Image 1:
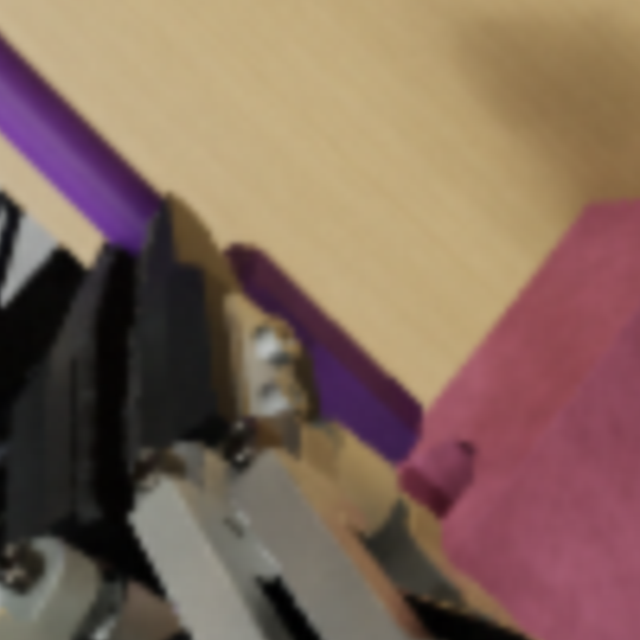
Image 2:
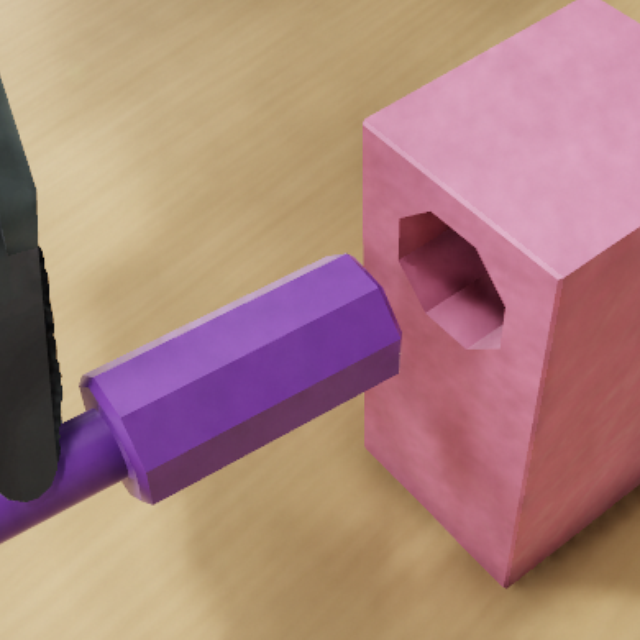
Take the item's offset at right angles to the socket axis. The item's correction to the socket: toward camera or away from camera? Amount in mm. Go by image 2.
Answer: Toward camera, 1 mm.
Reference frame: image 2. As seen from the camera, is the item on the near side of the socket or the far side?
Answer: far
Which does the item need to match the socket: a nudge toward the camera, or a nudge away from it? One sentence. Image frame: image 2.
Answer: It needs a nudge toward the camera.
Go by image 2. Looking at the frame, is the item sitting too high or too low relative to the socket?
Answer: Too high
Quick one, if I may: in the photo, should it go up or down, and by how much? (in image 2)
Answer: Down, 3 mm
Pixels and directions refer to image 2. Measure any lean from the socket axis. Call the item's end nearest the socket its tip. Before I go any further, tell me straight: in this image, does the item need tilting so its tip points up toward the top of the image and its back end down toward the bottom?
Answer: Yes
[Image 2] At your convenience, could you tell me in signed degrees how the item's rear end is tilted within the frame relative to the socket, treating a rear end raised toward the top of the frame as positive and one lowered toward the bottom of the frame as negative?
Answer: +5°
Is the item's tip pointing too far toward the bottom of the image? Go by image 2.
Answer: Yes
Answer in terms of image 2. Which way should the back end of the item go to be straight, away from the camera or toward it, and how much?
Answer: Toward the camera, 2 degrees.
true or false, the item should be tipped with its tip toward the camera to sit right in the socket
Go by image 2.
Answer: false
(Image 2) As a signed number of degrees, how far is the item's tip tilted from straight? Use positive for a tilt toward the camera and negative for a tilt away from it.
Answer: +2°
